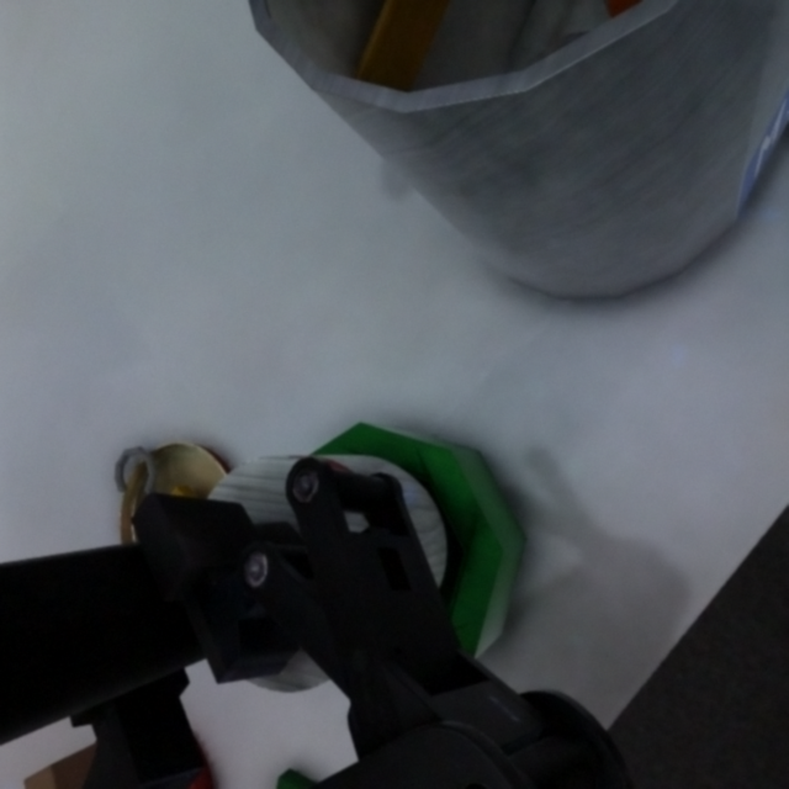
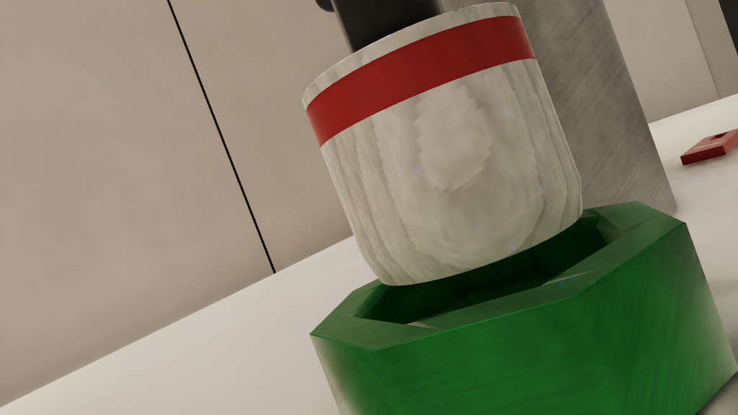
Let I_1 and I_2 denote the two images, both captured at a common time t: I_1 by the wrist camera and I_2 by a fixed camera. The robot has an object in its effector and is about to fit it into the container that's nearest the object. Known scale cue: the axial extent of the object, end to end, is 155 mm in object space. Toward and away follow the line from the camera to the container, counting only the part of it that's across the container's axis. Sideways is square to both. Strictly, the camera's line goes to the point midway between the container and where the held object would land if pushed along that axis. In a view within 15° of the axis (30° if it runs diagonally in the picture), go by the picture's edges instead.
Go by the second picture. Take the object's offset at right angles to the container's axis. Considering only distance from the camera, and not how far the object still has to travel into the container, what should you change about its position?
Move it closer to the camera

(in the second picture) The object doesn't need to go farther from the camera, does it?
No, it doesn't.

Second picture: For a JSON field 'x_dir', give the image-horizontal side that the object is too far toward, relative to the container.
right

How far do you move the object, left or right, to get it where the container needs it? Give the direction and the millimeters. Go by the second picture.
1.2 mm left

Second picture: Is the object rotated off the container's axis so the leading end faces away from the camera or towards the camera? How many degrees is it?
0 degrees

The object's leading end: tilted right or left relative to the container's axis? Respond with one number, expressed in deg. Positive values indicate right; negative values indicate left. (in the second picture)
0
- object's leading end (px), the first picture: (370, 543)
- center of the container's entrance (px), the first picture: (370, 556)
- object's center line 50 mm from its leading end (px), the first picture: (262, 574)
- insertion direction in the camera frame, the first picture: [0.44, 0.09, 0.89]
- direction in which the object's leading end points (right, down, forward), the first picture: [0.44, 0.09, 0.89]
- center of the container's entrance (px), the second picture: (478, 264)
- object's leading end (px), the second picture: (476, 244)
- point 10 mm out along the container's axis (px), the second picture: (462, 223)
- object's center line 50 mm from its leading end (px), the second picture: (400, 45)
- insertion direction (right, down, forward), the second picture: [0.36, 0.93, 0.03]
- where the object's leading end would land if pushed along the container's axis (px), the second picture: (482, 259)
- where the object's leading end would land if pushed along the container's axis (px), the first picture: (376, 542)
